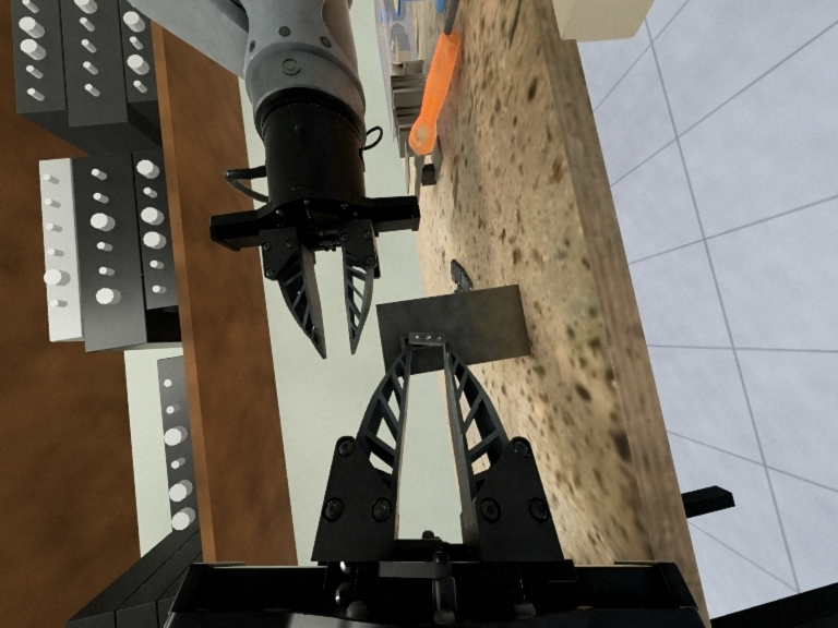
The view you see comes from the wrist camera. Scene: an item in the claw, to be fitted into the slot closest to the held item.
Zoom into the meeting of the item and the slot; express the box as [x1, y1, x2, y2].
[360, 300, 470, 410]
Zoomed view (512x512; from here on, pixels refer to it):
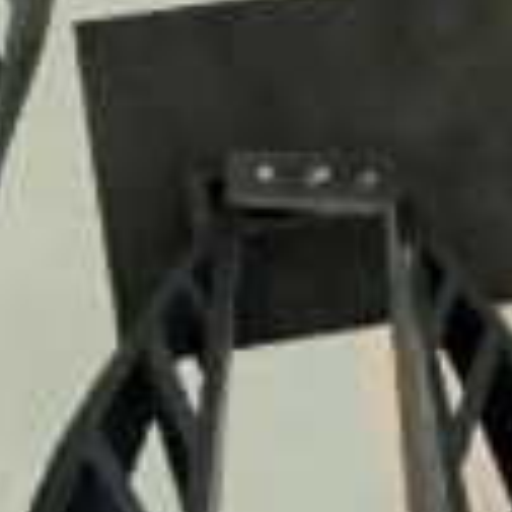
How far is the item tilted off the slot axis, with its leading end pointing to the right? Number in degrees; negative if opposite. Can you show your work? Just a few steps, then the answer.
Leading end at [306, 190]
30 mm back along its center line: [316, 172]
If it were straight, that would be at [334, 196]
The difference has a component of 17.3 px to the left
At about 9.23 px/mm, that's 17.3 / 9.23 = 1.9 mm
Its rear end leans asin(1.9 / 30) = 4° that way, so its leading end points to the right
So: 4
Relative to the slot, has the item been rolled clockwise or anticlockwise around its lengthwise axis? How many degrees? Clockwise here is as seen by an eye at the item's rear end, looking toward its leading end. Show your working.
Across its leading end, its midline runs from [233, 187] to [379, 194]
Matched to the slot, that would run from [234, 202] to [378, 179]
So it's rolled about 12° clockwise
So: Clockwise, 12 deg
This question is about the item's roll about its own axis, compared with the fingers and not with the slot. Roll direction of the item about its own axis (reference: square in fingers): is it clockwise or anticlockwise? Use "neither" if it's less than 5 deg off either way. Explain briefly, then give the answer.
Across its leading end, its midline runs from [233, 187] to [379, 194]
Square in the fingers, that would run from [233, 189] to [379, 192]
So it's rolled about 2° clockwise
So: neither
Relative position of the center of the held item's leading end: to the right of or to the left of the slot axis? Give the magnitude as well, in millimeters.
Right, 1.8 mm
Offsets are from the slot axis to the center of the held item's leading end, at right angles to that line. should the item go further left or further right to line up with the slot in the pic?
further left
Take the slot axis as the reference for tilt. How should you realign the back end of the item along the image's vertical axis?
Tilt it down
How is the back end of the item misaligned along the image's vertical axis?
Tilted up
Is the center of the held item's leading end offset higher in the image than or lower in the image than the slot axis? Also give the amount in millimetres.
Higher, 0.6 mm
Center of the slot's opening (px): [287, 193]
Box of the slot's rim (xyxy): [205, 154, 369, 233]
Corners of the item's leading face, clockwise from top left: [234, 168], [380, 176], [379, 213], [232, 205]
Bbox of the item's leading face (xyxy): [232, 168, 380, 213]
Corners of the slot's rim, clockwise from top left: [205, 179], [360, 154], [369, 208], [214, 233]
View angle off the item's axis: 4 deg
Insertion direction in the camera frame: [-0.07, 0.09, 0.99]
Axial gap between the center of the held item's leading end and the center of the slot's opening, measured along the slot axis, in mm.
Unclear from nearly end-on: roughly 0 to 13 mm. A side view would help.
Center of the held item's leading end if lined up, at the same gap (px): [293, 195]
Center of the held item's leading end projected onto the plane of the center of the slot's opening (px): [300, 189]
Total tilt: 6 deg
